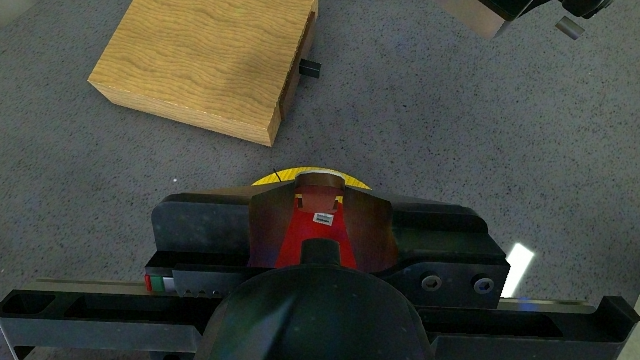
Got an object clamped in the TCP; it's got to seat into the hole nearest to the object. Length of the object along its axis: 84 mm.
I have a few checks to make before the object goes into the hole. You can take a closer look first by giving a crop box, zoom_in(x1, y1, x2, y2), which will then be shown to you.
zoom_in(250, 140, 350, 240)
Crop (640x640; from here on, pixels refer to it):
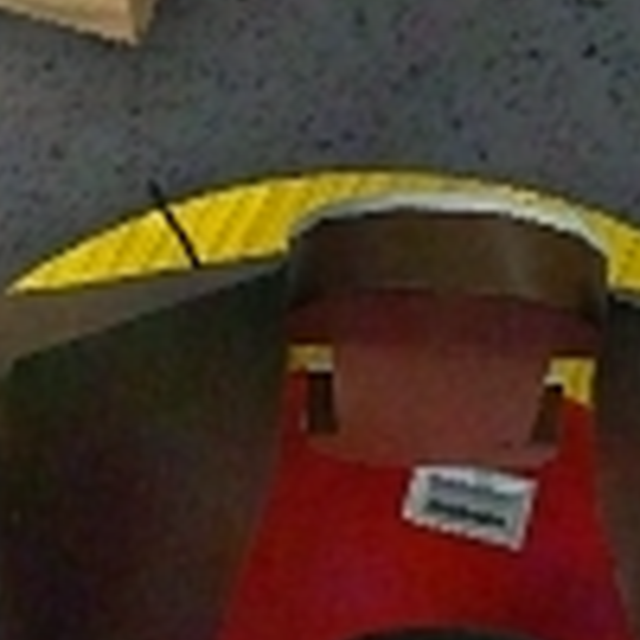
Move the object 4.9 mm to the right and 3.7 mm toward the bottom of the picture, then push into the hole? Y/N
No. Twist the object 11.7° clockwise, as seen from its top. Then make that move, and slide it straight in.
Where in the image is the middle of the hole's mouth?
x=469, y=499
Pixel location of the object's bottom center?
x=428, y=461
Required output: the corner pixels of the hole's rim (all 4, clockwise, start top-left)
x=426, y=462, x=524, y=488, x=512, y=537, x=413, y=511
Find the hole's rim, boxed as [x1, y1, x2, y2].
[413, 462, 524, 537]
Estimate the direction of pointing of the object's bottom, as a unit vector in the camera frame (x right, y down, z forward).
[-0.03, 0.29, 0.96]
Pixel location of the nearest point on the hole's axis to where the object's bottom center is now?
x=471, y=493
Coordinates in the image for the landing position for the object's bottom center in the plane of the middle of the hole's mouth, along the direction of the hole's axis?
x=426, y=468
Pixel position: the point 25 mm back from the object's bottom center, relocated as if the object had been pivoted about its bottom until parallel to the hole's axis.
x=435, y=415
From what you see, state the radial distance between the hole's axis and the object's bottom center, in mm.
6.1
